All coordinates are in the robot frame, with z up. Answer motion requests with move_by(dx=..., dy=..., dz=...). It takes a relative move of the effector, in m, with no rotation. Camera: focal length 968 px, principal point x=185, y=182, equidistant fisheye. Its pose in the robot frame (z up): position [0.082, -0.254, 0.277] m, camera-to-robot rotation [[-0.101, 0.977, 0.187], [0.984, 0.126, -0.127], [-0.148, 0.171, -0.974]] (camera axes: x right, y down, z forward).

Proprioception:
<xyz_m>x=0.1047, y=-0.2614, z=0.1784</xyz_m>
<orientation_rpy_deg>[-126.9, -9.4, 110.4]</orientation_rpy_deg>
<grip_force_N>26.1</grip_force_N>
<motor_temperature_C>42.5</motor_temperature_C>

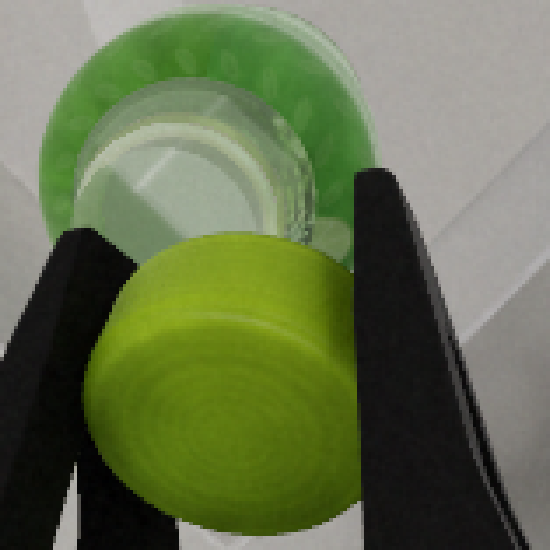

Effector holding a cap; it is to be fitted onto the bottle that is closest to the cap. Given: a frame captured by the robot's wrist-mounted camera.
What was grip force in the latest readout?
26.1 N

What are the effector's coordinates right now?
x=0.1047, y=-0.2614, z=0.1784

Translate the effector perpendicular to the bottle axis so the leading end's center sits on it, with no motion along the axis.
move_by(dx=-0.0027, dy=-0.0152, dz=0.0000)
